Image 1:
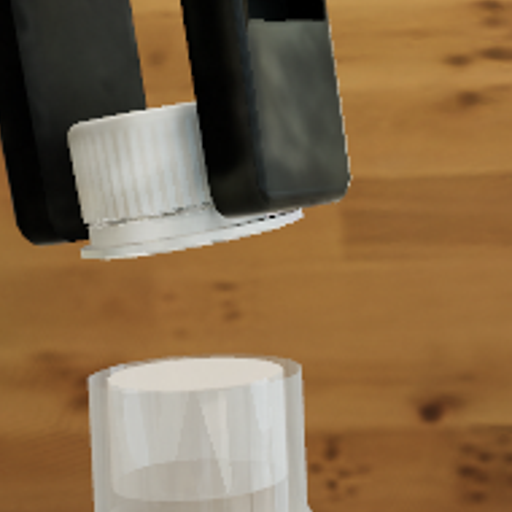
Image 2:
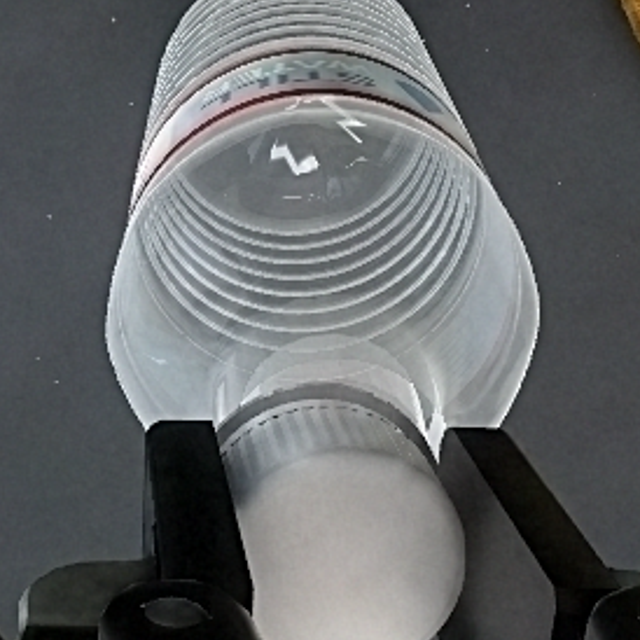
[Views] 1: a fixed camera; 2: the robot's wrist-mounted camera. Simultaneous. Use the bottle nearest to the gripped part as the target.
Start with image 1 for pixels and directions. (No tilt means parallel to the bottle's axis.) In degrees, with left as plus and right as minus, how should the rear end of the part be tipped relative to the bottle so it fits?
-8°
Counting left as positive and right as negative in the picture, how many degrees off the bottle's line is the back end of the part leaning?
8°
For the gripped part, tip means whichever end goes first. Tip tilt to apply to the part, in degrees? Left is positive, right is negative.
+8°
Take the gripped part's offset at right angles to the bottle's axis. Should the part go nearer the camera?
No
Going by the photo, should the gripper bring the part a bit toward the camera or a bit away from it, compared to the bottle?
A bit away from the camera, 5.4 mm.
